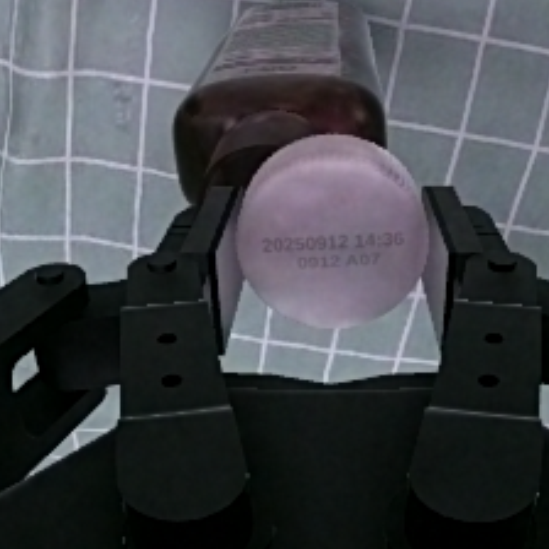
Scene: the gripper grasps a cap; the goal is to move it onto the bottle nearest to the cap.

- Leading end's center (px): [332, 220]
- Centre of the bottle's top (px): [267, 210]
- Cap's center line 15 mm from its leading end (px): [332, 248]
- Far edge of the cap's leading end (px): [322, 299]
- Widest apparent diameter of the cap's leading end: 181 px
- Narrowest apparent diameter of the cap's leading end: 165 px
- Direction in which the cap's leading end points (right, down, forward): [0.00, -0.24, 0.97]
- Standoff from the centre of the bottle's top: 7.4 mm
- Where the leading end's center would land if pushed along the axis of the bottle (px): [332, 205]
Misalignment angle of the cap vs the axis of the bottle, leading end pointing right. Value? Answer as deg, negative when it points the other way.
0.5
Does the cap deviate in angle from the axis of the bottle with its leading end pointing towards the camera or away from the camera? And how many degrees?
Away, 5.9°
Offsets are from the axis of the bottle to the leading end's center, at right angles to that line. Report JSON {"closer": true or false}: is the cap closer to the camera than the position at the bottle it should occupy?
{"closer": true}
